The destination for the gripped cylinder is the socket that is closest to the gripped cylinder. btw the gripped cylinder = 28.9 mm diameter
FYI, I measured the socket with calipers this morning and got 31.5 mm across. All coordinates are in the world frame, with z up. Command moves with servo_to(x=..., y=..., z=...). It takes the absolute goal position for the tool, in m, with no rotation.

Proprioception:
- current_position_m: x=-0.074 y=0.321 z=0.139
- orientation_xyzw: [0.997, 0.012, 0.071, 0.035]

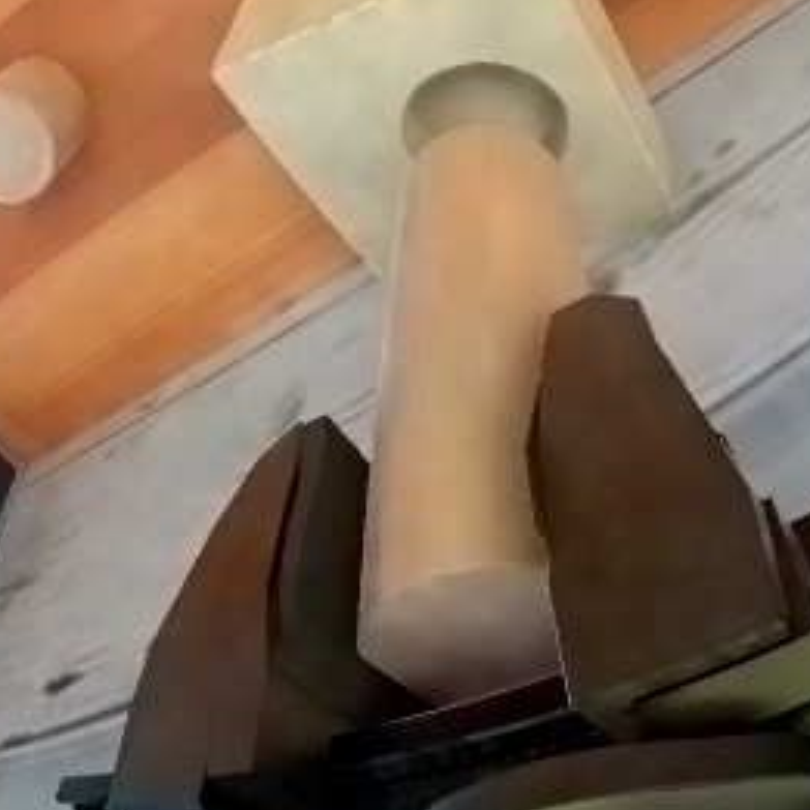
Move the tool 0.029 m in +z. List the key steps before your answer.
Now at x=-0.074 y=0.321 z=0.139
Move by x=0.000 y=0.000 z=0.029
x: -0.074 + 0.000 = -0.074
y: 0.321 + 0.000 = 0.321
z: 0.139 + 0.029 = 0.168
So: servo_to(x=-0.074, y=0.321, z=0.168)
